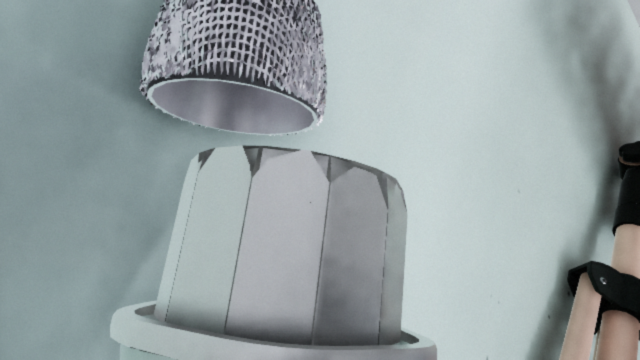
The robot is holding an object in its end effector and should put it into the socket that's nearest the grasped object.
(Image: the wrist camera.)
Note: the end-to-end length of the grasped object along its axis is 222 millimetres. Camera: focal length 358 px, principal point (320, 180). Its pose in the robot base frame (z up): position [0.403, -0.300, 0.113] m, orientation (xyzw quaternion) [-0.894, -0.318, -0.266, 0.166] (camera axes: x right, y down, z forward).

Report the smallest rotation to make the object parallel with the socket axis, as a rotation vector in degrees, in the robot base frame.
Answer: [5, 3, 6]
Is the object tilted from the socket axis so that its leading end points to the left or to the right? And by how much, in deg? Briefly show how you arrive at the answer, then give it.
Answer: Leading end at (298, 182)
20 mm back along its center line: (285, 287)
If it were straight, that would be at (289, 286)
The difference has a component of 5.6 px to the left
At about 5.35 px/mm, that's 5.6 / 5.35 = 1.0 mm
Its rear end leans asin(1.0 / 20) = 3° that way, so its leading end points to the right
=> right, 3°
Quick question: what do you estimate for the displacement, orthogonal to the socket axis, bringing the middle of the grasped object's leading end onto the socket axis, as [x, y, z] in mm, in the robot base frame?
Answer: [-3.6, -0.1, -30.0]
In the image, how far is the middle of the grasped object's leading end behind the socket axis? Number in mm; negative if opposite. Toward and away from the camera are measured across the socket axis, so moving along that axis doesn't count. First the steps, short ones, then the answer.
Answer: Leading end at (298, 182), socket at (236, 112)
Gap along the axis ≈ 20.6 mm
Pushed straight in, it lands at (307, 84)
Its miss has a component of 37.3 px toward the viewer
Scale that way ≈ 1.44 px/mm
Offset = 37.3 / 1.44 = 25.9 mm
=> -25.9
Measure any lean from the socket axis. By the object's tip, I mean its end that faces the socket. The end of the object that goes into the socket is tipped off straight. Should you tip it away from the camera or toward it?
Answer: toward
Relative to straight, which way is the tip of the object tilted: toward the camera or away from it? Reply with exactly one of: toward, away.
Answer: away
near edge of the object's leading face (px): (318, 148)
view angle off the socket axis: 73°
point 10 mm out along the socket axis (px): (232, 148)
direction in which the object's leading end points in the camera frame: [0.11, -0.96, 0.27]
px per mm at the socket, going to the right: 3.8
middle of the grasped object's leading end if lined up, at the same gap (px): (227, 188)
